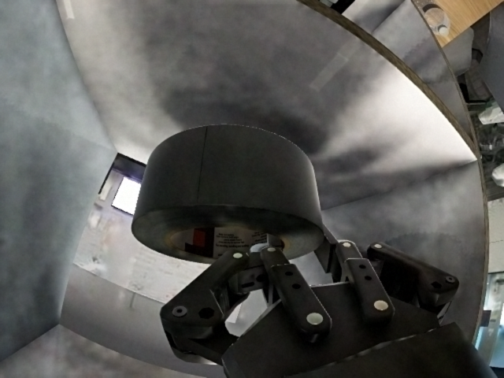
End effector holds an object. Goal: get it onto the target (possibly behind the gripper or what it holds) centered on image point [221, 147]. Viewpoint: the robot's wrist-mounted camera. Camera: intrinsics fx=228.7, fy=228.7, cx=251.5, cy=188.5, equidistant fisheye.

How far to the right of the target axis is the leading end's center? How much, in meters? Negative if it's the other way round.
0.018
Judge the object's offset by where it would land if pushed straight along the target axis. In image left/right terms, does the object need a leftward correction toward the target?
Yes
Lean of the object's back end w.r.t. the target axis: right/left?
right
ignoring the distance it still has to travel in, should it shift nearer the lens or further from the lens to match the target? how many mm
further from the lens, 18 mm
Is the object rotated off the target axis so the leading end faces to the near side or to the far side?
far side
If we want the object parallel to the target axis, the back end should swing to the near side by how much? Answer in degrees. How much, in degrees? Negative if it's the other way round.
-14
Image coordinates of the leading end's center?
[229, 185]
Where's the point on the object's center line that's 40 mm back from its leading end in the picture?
[227, 235]
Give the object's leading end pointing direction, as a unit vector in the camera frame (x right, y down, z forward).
[0.00, -0.86, 0.51]
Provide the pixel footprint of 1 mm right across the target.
1.1
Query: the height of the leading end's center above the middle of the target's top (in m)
0.037 m
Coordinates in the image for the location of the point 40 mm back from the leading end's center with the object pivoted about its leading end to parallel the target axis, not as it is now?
[212, 235]
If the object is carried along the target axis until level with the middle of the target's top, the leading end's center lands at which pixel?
[244, 145]
